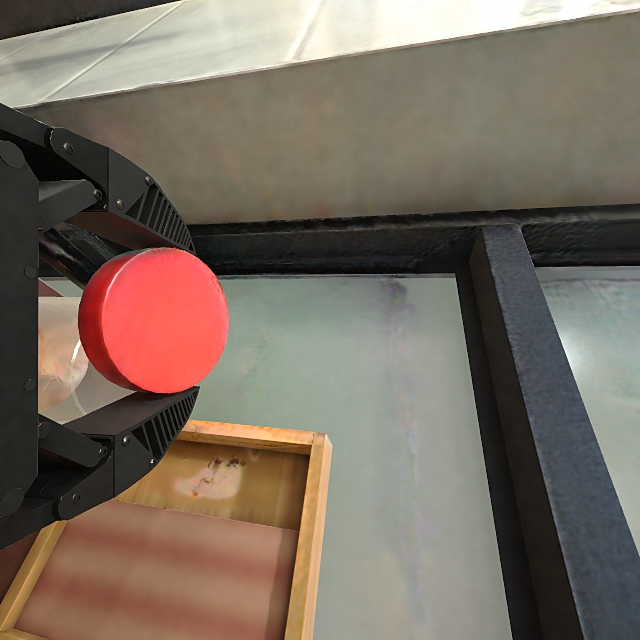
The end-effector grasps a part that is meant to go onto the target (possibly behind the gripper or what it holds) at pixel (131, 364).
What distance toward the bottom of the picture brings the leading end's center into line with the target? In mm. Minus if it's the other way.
23.5

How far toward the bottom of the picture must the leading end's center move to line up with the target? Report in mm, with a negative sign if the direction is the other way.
23.5

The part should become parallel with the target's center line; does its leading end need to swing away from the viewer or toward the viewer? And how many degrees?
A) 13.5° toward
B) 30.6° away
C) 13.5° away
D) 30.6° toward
A

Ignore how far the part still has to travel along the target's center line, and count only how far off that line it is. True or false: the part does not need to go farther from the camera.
False
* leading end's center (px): (158, 320)
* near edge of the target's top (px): (69, 367)
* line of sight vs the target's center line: 46.8°
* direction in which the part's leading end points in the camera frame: [-0.91, 0.01, 0.42]

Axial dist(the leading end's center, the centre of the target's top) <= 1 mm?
no
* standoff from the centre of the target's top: 16.9 mm
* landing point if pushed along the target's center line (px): (130, 319)
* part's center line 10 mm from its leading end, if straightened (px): (175, 320)
